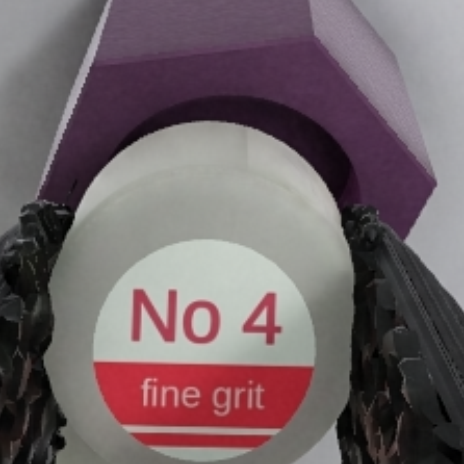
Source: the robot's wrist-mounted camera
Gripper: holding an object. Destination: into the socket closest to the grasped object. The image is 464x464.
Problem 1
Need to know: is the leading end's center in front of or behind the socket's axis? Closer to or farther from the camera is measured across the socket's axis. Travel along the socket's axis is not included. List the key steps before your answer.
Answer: Leading end at (208, 260), socket at (229, 211)
Gap along the axis ≈ 12.1 mm
Pushed straight in, it lands at (211, 191)
Its miss has a component of 19.2 px toward the viewer
Scale that way ≈ 6.9 px/mm
Offset = 19.2 / 6.9 = 2.8 mm
Final answer: in front
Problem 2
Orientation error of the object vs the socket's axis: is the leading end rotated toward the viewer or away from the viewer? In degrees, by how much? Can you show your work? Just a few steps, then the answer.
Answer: If it were straight, the object would be seen about 40° from end-on
It's seen about 21° from end-on
Its back end leans 40 - 21 = 19° toward the viewer, so its leading end points away from the viewer
Final answer: away, 19 deg
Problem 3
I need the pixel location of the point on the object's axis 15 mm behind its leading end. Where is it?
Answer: (204, 321)
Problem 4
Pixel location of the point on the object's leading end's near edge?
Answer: (212, 120)
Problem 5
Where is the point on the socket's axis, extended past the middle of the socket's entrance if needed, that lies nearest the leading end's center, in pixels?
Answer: (228, 281)
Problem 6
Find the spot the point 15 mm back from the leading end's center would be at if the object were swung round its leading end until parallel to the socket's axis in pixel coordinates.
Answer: (202, 370)
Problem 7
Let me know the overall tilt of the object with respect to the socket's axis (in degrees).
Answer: 19 deg
